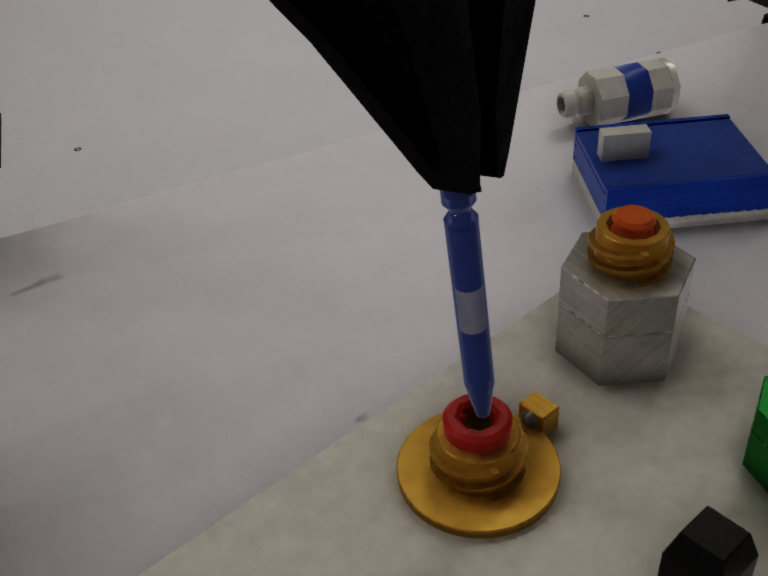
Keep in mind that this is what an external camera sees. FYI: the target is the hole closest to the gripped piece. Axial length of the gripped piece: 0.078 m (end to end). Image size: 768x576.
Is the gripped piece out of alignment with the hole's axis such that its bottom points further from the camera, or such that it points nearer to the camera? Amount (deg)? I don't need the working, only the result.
nearer, 3 degrees
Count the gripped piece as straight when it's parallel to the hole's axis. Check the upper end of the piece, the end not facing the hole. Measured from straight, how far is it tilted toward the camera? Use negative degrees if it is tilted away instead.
-3°
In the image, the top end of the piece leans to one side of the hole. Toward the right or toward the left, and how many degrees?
Toward the left, 5°
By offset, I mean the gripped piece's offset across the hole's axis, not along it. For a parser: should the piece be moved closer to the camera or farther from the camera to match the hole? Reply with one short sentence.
It should be moved farther from the camera.
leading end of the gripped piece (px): (483, 414)
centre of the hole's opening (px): (477, 414)
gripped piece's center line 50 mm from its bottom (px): (464, 247)
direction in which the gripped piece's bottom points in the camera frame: [0.14, 0.82, 0.55]
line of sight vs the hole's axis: 45 degrees
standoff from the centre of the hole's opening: 2 mm
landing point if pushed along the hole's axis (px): (482, 418)
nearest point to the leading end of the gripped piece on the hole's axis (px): (477, 409)
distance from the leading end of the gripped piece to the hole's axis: 2 mm
